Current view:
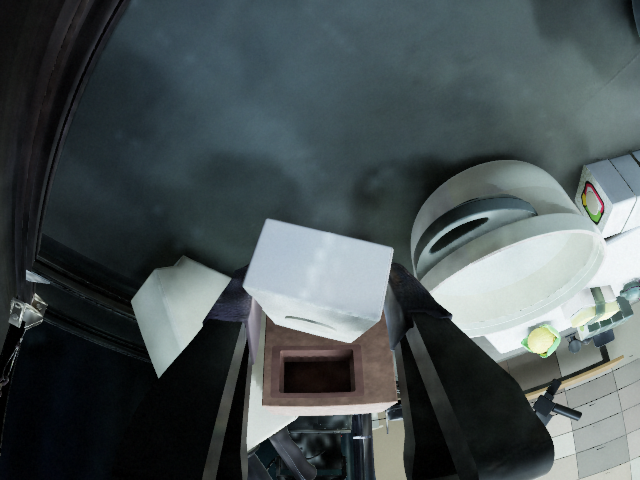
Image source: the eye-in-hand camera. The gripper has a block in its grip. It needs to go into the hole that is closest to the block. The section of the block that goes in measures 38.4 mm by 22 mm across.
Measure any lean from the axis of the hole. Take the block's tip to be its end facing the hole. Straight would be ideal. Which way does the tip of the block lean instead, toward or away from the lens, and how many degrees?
Away from the lens, 14.3°
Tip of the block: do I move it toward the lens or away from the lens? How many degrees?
Toward the lens, 14.3°
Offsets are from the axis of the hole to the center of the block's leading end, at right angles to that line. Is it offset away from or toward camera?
Away
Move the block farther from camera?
No
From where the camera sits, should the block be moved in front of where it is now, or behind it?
in front
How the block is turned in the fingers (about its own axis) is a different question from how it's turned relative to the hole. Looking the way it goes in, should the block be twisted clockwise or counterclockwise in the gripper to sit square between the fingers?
It should be twisted counterclockwise in the gripper.
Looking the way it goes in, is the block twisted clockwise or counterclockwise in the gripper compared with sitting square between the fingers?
It's twisted clockwise in the gripper.
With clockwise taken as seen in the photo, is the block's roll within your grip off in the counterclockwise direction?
No
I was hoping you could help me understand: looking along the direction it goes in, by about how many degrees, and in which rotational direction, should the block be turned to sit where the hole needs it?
15.4° counterclockwise
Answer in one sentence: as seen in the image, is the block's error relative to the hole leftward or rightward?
Its error is rightward.
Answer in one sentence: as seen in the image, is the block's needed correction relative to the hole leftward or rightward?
Its needed correction is leftward.
